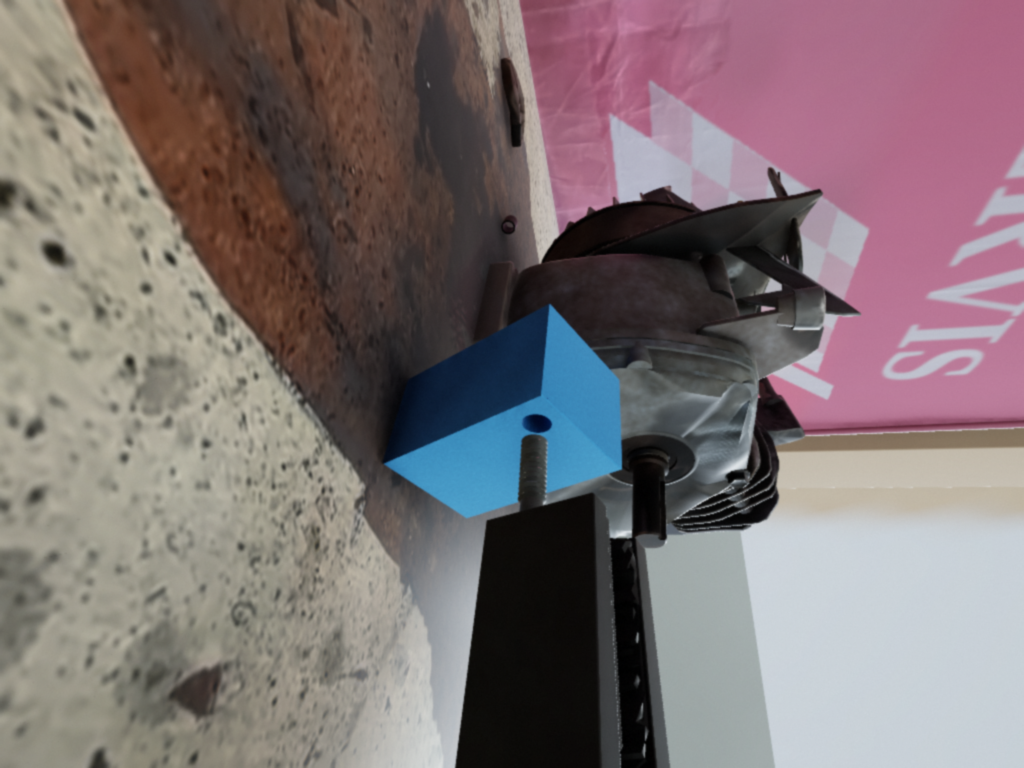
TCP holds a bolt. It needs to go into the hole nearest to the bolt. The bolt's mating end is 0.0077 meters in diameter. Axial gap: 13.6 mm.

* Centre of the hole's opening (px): [536, 423]
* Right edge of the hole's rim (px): [551, 425]
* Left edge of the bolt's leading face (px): [521, 441]
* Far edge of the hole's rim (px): [535, 432]
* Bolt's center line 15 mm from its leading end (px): [532, 486]
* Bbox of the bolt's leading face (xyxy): [521, 434, 547, 450]
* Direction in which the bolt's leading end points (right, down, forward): [0.06, -0.74, 0.67]
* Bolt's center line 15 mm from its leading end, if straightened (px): [530, 486]

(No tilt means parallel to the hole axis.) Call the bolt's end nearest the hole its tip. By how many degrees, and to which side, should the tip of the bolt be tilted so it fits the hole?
2° to the right

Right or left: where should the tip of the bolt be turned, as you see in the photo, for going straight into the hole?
right

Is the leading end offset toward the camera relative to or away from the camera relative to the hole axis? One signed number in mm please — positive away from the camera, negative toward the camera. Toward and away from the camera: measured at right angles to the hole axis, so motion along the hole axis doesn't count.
-8.7

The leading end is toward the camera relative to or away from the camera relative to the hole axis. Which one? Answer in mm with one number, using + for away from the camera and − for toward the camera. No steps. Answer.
-8.7

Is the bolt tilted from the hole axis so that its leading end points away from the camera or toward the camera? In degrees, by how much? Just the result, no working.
Away, 1°
